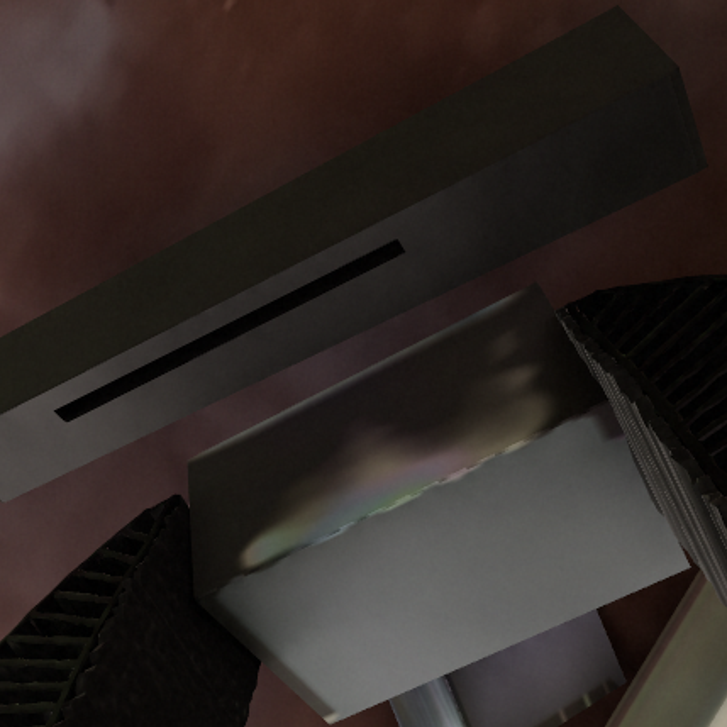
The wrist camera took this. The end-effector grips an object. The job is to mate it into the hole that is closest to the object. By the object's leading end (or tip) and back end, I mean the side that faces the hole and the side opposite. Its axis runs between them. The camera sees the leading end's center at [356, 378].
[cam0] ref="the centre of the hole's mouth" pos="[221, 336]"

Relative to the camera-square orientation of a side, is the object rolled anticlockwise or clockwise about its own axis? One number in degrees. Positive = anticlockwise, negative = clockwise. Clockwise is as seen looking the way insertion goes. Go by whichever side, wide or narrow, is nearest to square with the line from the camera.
+16

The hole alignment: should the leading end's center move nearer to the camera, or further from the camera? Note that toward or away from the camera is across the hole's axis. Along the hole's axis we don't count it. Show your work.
Leading end at [356, 378], hole at [221, 336]
Gap along the axis ≈ 4.4 mm
Pushed straight in, it lands at [354, 359]
Its miss has a component of 29.8 px further from the camera
Scale that way ≈ 5.45 px/mm
Offset = 29.8 / 5.45 = 5.5 mm
Answer: Nearer

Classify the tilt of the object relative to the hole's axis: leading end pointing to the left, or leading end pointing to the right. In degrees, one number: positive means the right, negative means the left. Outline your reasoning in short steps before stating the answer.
Leading end at [356, 378]
20 mm back along its center line: [381, 474]
If it were straight, that would be at [371, 478]
The difference has a component of 9.6 px to the right
At about 7.86 px/mm, that's 9.6 / 7.86 = 1.2 mm
Its back end leans asin(1.2 / 20) = 3° that way, so its leading end points to the left
Answer: -3

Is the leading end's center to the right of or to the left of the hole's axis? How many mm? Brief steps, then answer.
Leading end at [356, 378], hole at [221, 336]
Gap along the axis ≈ 4.4 mm
Pushed straight in, it lands at [354, 359]
Its miss has a component of 131.4 px to the right
Scale that way ≈ 6.88 px/mm
Offset = 131.4 / 6.88 = 19.1 mm
Answer: 19.1 mm right
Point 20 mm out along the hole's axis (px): [217, 432]
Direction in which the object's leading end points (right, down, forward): [-0.13, -0.61, 0.78]
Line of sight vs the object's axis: 39 degrees
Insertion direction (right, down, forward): [-0.07, -0.63, 0.77]
